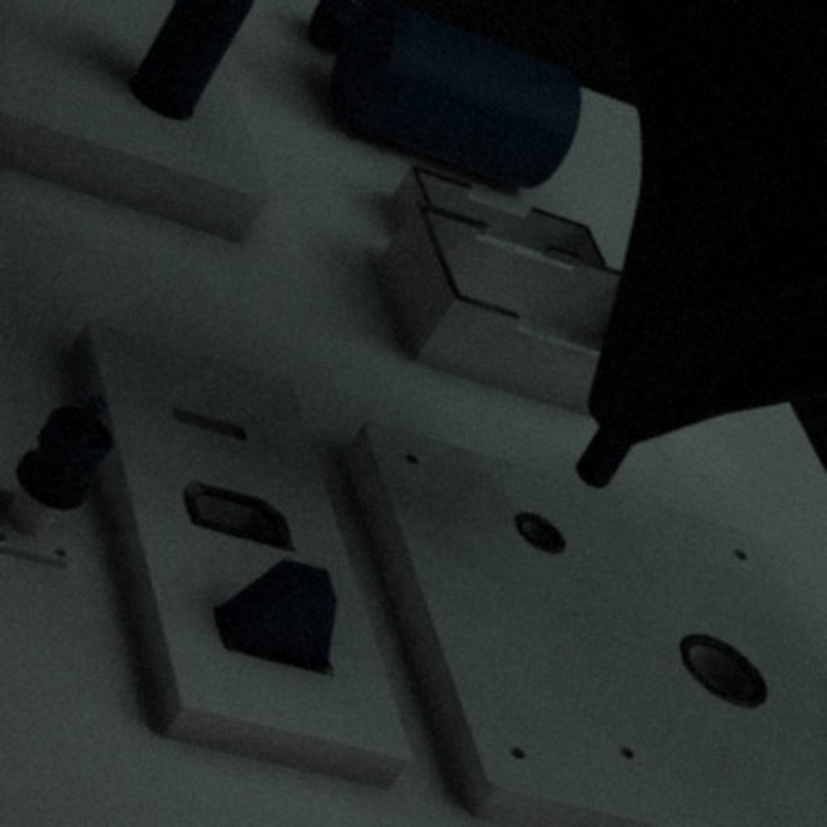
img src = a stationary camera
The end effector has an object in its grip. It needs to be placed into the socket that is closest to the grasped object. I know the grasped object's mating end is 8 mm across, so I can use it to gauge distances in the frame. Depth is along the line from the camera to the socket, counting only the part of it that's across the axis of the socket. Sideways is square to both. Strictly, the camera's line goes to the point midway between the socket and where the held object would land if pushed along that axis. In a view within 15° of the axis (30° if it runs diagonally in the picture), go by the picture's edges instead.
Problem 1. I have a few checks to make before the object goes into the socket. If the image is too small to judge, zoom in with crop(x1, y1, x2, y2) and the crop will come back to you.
crop(490, 410, 690, 610)
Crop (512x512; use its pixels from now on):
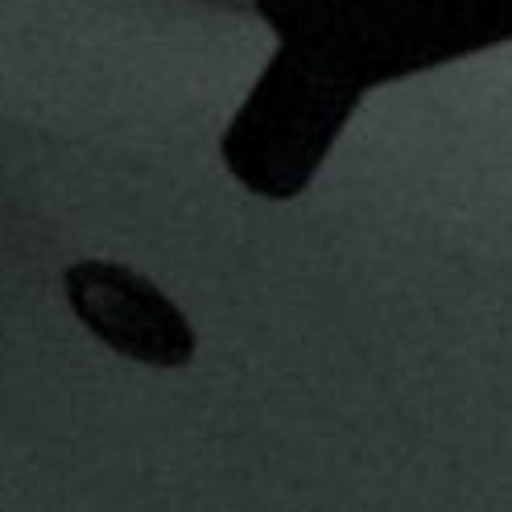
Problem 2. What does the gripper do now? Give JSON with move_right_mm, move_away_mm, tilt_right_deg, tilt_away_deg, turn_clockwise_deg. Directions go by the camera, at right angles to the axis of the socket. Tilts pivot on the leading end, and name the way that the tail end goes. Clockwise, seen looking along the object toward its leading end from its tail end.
{"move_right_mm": -2.1, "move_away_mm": 2.8, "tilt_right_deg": 2, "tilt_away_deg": 10, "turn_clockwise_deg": 0}
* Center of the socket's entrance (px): (129, 311)
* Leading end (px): (261, 166)
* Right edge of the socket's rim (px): (172, 342)
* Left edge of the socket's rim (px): (86, 281)
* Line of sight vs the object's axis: 53°
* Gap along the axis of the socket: 20 mm
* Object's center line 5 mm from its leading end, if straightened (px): (292, 122)
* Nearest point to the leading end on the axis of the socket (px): (249, 139)
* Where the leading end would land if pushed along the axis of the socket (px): (140, 339)
